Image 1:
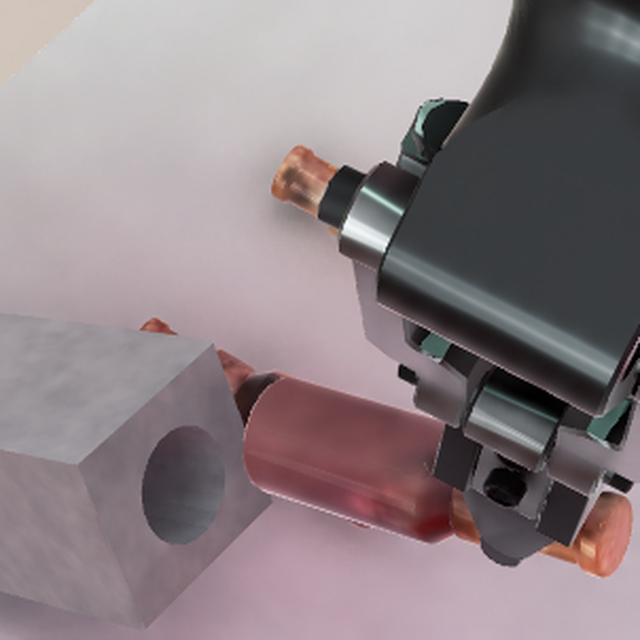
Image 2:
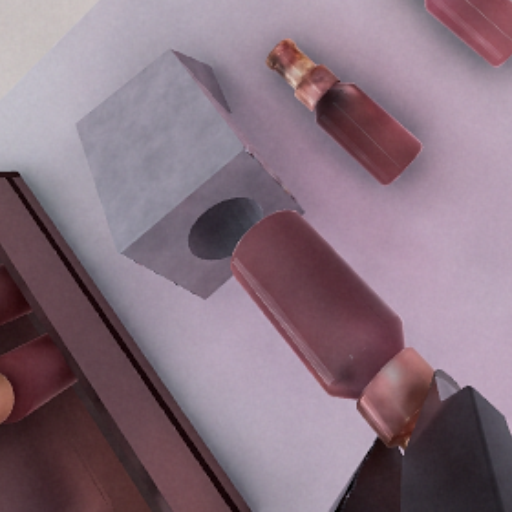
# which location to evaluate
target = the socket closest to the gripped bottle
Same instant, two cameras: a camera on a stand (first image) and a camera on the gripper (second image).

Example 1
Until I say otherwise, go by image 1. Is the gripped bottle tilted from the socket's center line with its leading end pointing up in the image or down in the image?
up
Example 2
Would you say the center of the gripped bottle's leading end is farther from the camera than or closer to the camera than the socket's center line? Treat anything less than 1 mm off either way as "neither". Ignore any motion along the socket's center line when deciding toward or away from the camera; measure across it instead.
neither
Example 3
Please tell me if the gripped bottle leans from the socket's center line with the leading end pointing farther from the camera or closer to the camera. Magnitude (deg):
closer, 13 degrees
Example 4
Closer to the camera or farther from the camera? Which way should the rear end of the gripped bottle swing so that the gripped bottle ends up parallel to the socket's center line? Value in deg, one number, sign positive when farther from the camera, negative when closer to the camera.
-13
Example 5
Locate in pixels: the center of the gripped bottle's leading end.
(269, 430)
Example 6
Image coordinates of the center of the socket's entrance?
(184, 485)
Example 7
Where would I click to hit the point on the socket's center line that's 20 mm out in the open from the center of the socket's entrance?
(275, 503)
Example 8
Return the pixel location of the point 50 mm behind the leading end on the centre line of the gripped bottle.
(557, 517)
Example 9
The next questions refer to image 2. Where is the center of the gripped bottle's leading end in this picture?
(263, 239)
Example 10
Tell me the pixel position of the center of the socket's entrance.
(227, 229)
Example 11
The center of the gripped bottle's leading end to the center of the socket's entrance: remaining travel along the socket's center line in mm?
16.0 mm
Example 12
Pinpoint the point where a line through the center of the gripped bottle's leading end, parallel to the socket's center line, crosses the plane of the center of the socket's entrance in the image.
(233, 194)
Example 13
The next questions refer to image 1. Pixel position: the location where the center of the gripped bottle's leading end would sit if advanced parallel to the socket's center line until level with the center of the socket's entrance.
(196, 418)
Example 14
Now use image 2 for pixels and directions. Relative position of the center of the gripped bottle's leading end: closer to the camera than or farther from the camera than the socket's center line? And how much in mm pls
closer, 9.7 mm
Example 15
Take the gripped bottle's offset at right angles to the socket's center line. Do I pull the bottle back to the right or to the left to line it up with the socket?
left
